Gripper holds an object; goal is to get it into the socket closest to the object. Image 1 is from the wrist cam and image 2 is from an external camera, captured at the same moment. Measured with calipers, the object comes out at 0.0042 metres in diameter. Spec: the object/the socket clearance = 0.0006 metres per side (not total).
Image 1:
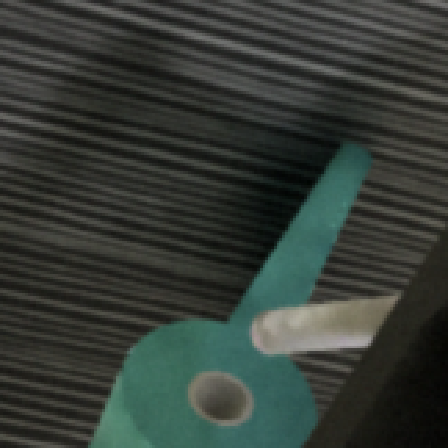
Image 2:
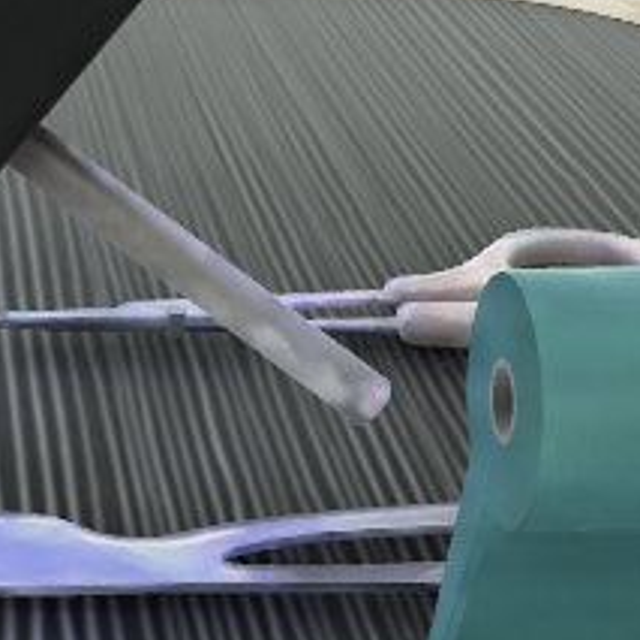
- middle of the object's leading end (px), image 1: (268, 332)
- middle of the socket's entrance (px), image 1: (220, 398)
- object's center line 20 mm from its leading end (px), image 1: (368, 322)
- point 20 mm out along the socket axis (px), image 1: (284, 262)
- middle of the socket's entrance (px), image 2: (502, 400)
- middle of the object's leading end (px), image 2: (377, 406)
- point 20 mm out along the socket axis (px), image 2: (246, 407)
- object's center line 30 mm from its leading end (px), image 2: (62, 173)
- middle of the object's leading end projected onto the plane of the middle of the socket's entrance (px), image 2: (494, 403)
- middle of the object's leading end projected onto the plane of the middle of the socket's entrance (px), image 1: (239, 393)
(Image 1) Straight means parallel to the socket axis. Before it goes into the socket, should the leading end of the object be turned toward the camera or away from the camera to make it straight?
toward
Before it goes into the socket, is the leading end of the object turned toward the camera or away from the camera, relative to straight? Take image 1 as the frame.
away
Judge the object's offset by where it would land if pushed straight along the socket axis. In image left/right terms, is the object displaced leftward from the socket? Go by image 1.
No
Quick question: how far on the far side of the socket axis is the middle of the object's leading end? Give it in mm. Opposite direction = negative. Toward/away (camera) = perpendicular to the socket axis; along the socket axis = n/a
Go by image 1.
+2
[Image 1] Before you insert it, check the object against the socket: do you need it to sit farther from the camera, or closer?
Closer
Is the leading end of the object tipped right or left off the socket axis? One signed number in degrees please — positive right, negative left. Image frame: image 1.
-21.3
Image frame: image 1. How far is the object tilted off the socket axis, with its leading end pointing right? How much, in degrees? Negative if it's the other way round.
-21.3
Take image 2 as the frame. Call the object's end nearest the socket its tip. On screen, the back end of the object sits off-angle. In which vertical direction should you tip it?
Down
